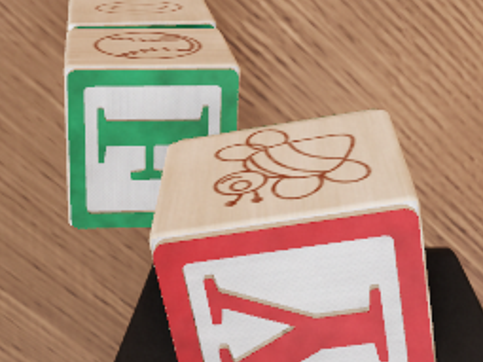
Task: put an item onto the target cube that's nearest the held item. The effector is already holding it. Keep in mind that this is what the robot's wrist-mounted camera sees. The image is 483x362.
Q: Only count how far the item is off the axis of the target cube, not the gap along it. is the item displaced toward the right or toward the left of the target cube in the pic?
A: toward the right

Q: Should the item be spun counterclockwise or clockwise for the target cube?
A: Clockwise

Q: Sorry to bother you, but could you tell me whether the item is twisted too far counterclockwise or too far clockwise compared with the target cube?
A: Counterclockwise

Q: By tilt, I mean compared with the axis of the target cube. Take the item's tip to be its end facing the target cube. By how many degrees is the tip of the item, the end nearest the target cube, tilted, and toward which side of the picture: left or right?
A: 10° to the right
